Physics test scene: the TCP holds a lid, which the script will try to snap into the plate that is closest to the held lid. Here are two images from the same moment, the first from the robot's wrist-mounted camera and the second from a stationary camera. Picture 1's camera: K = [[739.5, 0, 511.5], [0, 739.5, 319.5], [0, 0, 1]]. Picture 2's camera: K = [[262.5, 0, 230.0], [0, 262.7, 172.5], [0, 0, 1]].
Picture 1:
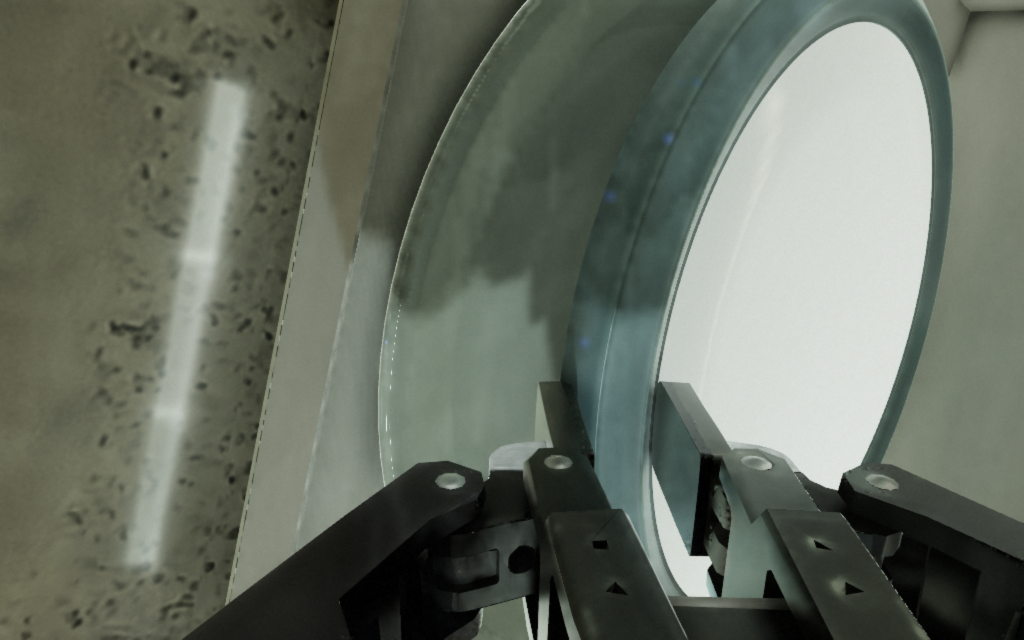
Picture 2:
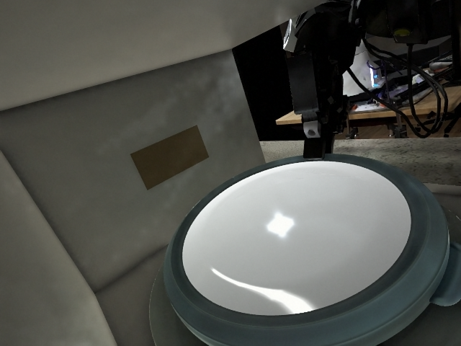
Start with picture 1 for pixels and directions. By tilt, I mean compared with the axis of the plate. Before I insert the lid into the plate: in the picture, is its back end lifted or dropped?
Lifted
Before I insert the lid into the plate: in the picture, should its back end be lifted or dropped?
Dropped
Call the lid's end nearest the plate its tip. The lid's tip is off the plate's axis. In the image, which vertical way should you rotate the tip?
Up
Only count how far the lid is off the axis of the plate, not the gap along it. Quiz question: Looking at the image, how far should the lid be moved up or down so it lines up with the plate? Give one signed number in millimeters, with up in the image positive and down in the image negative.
-9.5 mm
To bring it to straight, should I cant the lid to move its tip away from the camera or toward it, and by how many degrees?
Tip away from the camera, 4°
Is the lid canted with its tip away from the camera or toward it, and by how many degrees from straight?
Tip toward the camera, 4°
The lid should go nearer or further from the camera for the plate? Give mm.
Nearer, 1.6 mm.
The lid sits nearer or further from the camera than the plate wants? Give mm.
Further, 1.6 mm.
